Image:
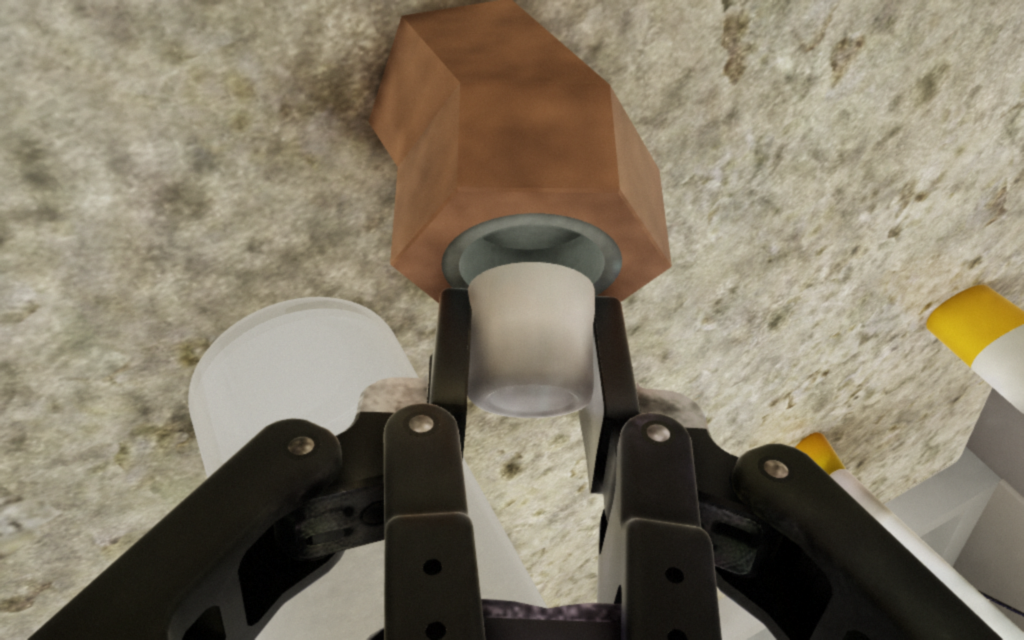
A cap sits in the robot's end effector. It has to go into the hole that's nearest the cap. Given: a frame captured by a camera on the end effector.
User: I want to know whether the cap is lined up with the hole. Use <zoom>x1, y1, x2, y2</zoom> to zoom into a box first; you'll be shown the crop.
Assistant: <zoom>370, 130, 630, 390</zoom>
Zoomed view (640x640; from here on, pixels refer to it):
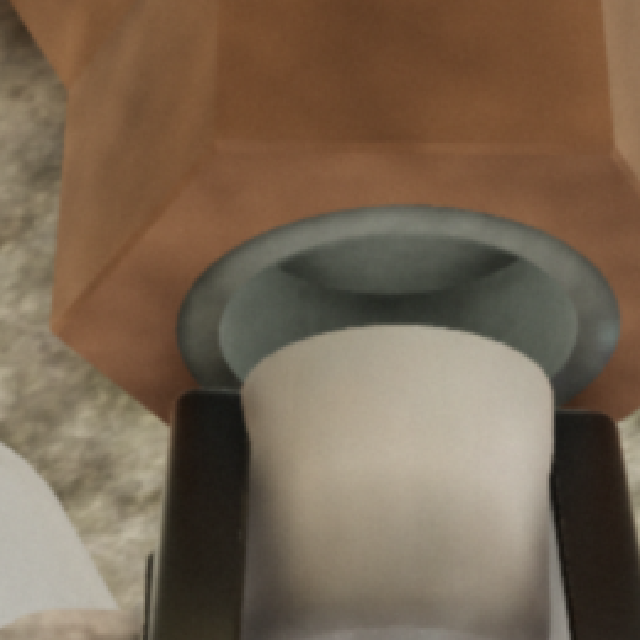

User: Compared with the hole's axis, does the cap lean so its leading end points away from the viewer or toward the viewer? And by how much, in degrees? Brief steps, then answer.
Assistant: If it were straight, the cap would be seen about 59° from end-on
It's seen about 64° from end-on
Its back end leans 64 - 59 = 5° away from the viewer, so its leading end points toward the viewer
Answer: Toward, 5°

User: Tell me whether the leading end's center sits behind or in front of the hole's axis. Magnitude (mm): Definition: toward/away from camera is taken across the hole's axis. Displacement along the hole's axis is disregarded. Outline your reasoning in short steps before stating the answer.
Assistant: Leading end at [396, 397], hole at [398, 338]
Gap along the axis ≈ 2.8 mm
Pushed straight in, it lands at [395, 369]
Its miss has a component of 31.2 px away from the viewer
Scale that way ≈ 6.34 px/mm
Offset = 31.2 / 6.34 = 4.9 mm
Answer: Behind, 4.9 mm

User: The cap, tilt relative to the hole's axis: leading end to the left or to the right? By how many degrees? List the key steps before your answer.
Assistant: Leading end at [396, 397]
20 mm back along its center line: [397, 619]
If it were straight, that would be at [401, 611]
The difference has a component of 4.2 px to the left
At about 12.45 px/mm, that's 4.2 / 12.45 = 0.3 mm
Its back end leans asin(0.3 / 20) = 1° that way, so its leading end points to the right
Answer: Right, 1°
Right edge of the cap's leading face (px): [552, 395]
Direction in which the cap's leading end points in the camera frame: [0.00, -0.91, 0.41]
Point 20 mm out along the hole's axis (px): [403, 553]
